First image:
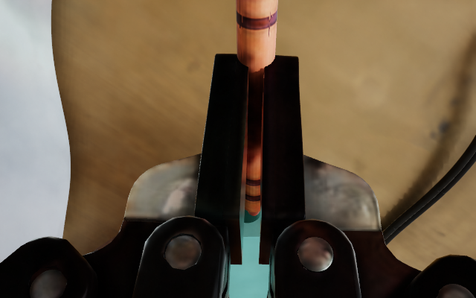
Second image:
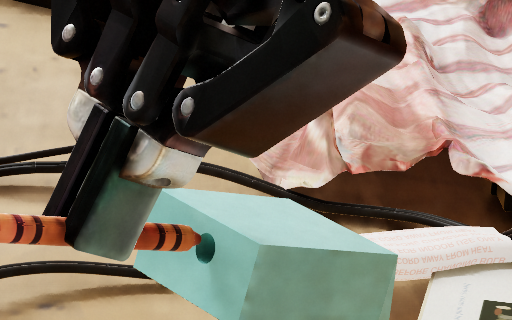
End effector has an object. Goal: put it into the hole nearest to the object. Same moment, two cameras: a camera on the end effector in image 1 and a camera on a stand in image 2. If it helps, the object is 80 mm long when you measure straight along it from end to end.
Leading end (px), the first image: [253, 212]
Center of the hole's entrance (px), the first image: [246, 210]
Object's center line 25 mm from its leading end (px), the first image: [254, 152]
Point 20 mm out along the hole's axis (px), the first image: [250, 164]
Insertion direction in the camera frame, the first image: [-0.04, 0.70, 0.72]
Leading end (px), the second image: [198, 239]
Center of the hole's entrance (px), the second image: [205, 248]
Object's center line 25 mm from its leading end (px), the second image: [135, 235]
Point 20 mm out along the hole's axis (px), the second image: [152, 244]
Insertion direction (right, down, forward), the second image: [0.74, 0.09, 0.67]
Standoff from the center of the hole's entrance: 2.0 mm
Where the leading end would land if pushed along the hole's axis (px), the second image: [203, 239]
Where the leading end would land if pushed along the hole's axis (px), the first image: [253, 216]

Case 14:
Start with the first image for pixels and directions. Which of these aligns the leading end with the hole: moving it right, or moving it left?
Left

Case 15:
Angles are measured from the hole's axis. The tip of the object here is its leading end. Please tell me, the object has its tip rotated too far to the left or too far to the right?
Too far to the right.

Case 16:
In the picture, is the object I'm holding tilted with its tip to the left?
No

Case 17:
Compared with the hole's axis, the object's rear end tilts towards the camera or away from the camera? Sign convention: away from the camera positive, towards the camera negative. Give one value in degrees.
-1
